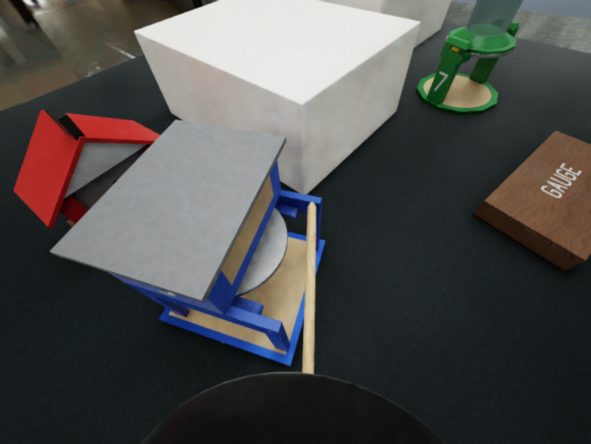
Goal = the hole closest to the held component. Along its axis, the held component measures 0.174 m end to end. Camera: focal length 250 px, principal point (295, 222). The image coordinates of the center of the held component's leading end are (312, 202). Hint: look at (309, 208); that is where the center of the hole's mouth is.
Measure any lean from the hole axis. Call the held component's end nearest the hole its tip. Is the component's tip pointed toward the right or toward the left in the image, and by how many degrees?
Toward the left, 15.0°
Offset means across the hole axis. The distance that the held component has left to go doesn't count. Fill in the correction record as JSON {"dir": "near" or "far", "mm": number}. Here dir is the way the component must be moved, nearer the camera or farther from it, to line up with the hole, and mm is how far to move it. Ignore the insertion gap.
{"dir": "far", "mm": 18.0}
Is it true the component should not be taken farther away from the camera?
No
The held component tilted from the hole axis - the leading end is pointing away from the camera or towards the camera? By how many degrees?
Towards, 4.2 deg
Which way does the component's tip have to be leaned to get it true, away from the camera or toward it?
Away
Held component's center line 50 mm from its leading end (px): (310, 253)
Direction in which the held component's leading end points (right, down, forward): [0.05, -0.89, 0.45]
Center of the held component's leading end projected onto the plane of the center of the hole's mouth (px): (313, 198)
